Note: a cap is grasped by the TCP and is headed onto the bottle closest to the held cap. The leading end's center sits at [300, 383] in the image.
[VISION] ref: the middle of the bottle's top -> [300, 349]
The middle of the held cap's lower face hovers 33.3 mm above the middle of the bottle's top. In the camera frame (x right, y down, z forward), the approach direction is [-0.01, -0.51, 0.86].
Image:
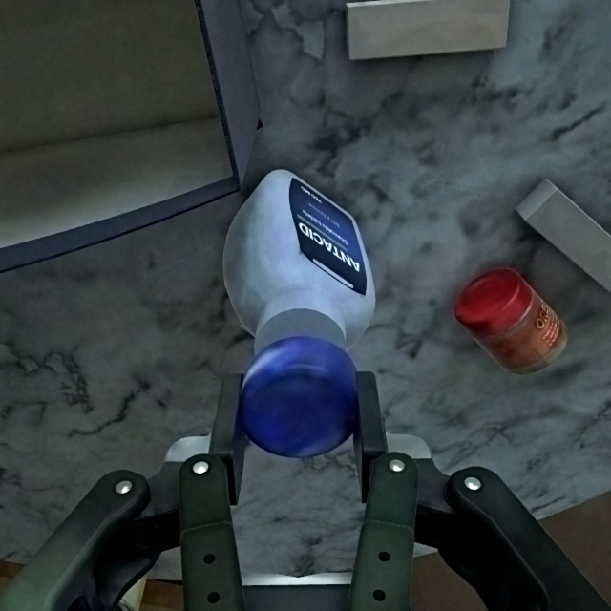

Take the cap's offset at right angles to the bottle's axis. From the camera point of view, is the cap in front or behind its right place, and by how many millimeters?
In front, 9.3 mm
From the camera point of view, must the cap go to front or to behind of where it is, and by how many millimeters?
To behind, 9.3 mm
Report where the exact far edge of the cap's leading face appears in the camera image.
[301, 427]
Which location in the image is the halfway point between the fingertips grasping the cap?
[300, 392]
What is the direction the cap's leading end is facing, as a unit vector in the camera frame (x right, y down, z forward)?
[-0.01, -0.52, 0.85]
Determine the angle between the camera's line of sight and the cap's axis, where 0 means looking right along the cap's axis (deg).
39
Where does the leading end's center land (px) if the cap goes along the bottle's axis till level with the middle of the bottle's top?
[300, 328]
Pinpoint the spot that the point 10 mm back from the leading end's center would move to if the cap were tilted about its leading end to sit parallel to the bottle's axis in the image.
[301, 403]
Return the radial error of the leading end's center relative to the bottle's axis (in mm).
9.3
